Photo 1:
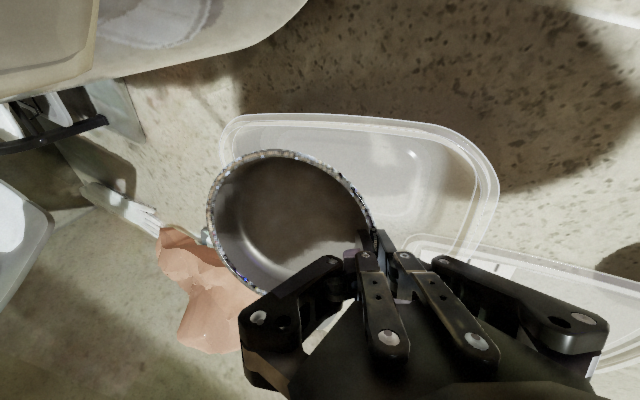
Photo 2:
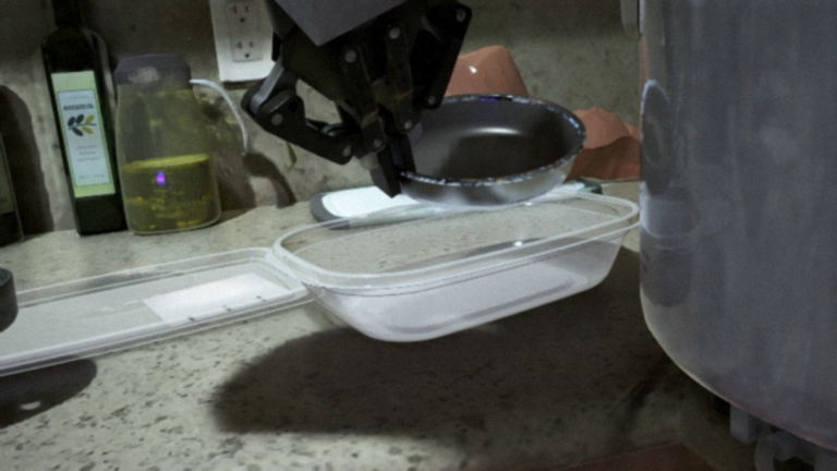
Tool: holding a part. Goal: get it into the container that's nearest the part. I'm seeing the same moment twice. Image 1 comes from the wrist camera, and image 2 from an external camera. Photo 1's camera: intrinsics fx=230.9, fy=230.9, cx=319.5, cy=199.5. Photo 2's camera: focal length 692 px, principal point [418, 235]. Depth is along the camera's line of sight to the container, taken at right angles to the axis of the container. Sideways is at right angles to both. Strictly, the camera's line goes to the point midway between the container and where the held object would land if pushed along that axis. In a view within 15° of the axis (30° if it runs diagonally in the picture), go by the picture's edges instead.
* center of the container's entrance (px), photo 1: [328, 204]

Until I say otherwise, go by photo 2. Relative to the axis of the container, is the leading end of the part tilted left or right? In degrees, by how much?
left, 1°

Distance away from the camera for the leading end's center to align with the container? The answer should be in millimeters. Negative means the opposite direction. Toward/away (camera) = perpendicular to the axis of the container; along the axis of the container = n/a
-7.1

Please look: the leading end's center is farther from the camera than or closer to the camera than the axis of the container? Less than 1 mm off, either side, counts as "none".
farther
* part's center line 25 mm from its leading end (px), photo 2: [477, 134]
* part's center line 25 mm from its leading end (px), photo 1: [285, 239]
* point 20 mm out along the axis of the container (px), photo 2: [458, 193]
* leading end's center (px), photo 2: [478, 170]
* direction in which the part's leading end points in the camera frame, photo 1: [0.25, -0.38, 0.89]
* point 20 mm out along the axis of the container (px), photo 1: [319, 219]

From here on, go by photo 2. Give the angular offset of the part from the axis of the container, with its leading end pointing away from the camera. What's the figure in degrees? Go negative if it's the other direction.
19
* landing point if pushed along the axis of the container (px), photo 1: [313, 200]
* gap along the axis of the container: 32.7 mm
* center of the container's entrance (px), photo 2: [460, 223]
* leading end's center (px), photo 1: [297, 223]
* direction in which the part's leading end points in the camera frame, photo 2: [0.07, 0.84, 0.53]
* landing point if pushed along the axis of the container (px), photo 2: [481, 219]

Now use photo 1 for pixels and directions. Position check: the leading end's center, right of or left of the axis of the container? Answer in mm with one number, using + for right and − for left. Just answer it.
-14.1
